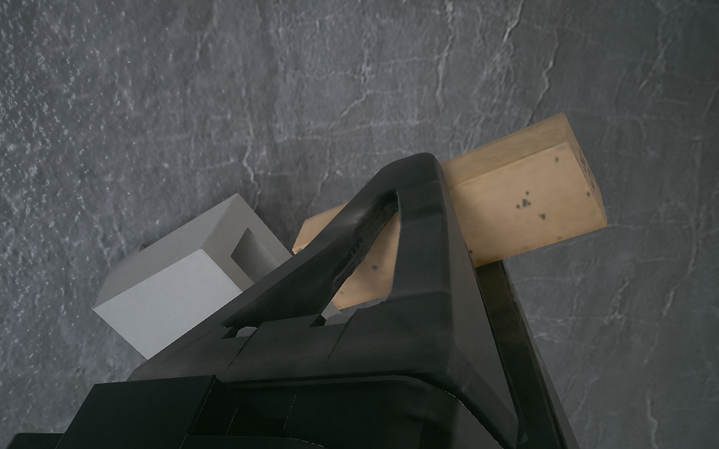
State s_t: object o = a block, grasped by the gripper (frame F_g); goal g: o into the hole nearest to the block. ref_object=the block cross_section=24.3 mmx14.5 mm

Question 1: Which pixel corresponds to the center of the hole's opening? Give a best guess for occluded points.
(265, 271)
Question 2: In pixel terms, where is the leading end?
(321, 265)
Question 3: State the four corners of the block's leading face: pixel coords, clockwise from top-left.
(304, 219), (348, 277), (338, 311), (290, 250)
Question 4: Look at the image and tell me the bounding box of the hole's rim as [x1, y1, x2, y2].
[229, 226, 297, 316]
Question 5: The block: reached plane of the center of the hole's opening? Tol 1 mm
no
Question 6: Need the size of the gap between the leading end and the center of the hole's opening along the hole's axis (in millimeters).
17.4
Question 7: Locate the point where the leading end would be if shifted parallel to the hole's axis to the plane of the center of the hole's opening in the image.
(277, 285)
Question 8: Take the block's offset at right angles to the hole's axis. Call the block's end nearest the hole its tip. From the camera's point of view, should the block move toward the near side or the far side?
Toward the near side.
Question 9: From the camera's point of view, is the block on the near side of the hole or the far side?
The far side.
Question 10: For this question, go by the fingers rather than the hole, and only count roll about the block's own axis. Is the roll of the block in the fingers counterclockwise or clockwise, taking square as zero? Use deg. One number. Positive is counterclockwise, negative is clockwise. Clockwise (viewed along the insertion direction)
-8
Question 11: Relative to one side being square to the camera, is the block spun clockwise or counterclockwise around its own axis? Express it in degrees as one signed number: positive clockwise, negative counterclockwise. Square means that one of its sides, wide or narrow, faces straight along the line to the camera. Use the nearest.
-31
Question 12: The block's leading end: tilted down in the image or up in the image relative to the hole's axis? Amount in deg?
4 degrees up
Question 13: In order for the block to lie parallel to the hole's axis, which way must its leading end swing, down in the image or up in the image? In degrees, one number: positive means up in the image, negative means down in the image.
-4
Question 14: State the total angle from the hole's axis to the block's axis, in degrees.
5
